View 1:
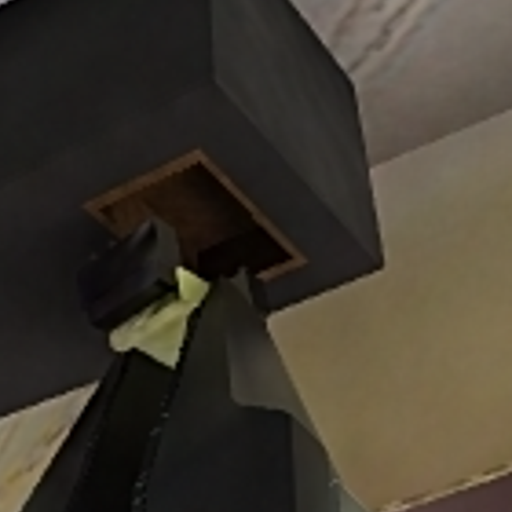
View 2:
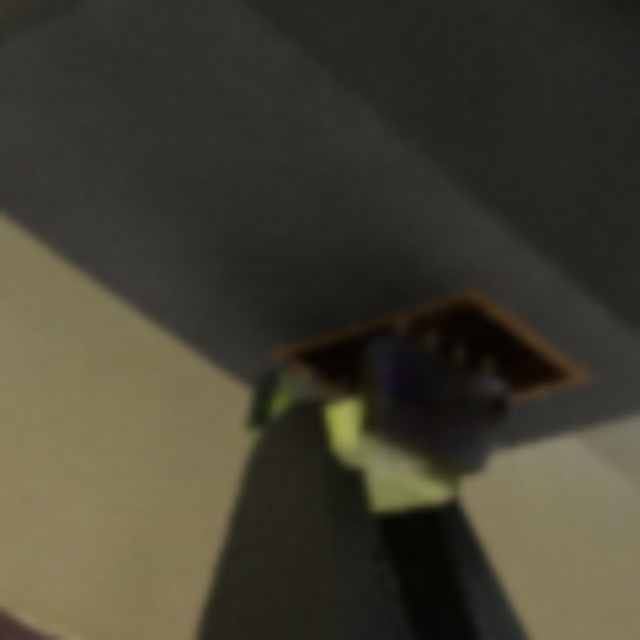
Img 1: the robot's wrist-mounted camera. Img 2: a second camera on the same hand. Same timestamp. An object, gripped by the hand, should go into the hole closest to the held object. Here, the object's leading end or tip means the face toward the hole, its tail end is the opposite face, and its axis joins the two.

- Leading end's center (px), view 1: x=169, y=261
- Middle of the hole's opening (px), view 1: x=199, y=234
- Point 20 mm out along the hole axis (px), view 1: x=205, y=408
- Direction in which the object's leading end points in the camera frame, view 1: [-0.16, -0.75, 0.64]
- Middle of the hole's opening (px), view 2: x=429, y=367
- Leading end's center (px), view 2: x=386, y=359
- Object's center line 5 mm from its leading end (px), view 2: x=372, y=422
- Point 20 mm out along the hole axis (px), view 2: x=374, y=612
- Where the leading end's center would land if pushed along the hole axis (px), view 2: x=389, y=343
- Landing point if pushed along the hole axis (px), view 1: x=169, y=251
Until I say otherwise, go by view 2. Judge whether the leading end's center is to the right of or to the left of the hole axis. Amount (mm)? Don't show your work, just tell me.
Left, 3 mm
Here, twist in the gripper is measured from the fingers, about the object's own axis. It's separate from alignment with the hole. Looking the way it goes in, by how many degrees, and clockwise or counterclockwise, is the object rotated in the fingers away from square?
It's rotated 5° counterclockwise away from square.
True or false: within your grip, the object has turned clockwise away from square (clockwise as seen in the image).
False
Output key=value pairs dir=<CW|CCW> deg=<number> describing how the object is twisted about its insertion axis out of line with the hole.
dir=CCW deg=8
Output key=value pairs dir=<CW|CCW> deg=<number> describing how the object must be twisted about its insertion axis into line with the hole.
dir=CW deg=8
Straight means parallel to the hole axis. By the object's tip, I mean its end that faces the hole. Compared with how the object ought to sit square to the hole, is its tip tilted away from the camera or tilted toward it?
Toward it
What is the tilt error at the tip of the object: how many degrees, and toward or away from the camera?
8° toward the camera
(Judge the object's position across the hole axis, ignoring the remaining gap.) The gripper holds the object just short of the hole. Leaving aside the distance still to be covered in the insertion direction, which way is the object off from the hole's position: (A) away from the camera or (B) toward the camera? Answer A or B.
B
